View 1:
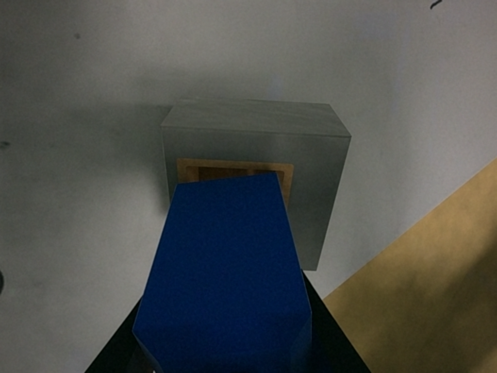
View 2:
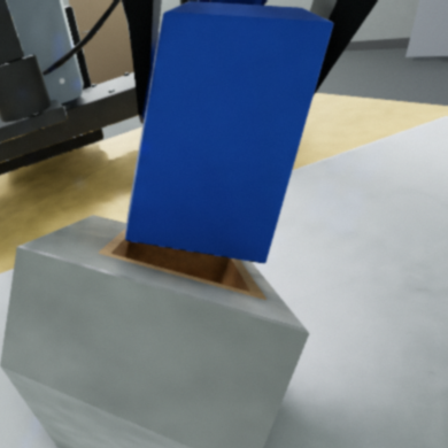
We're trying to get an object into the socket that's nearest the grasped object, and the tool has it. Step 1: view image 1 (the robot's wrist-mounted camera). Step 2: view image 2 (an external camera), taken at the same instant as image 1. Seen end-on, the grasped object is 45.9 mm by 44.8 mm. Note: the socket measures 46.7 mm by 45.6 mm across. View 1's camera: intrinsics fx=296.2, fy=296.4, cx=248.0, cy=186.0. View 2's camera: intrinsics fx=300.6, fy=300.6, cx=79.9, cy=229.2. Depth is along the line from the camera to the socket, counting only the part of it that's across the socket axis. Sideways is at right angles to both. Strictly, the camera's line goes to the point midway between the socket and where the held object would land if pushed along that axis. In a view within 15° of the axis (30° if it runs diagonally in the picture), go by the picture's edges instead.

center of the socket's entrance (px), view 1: [233, 207]
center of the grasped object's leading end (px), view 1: [233, 216]
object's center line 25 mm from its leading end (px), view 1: [232, 254]
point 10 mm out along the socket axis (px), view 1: [232, 219]
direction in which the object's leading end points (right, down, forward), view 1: [-0.04, -0.54, 0.84]
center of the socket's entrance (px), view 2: [177, 255]
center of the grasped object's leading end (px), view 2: [182, 237]
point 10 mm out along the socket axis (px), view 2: [183, 232]
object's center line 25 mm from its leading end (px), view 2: [195, 174]
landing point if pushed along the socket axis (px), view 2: [177, 255]
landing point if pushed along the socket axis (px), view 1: [233, 206]
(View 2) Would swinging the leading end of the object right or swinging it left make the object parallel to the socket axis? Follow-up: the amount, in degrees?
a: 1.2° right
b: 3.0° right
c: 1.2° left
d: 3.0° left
d
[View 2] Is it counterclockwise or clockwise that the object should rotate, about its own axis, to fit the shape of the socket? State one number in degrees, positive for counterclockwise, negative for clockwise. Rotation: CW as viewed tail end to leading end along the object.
-9.3
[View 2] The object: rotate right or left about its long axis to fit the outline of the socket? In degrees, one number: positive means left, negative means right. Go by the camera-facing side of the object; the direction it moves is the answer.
+9.3
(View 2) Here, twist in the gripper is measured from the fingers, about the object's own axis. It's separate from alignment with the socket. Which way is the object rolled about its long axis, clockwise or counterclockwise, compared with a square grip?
counterclockwise
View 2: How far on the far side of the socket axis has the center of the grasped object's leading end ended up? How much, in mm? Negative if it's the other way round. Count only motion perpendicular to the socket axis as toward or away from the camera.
-0.1
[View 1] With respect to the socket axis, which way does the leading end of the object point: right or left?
left
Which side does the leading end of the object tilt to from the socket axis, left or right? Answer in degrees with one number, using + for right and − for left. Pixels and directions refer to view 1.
-3.0
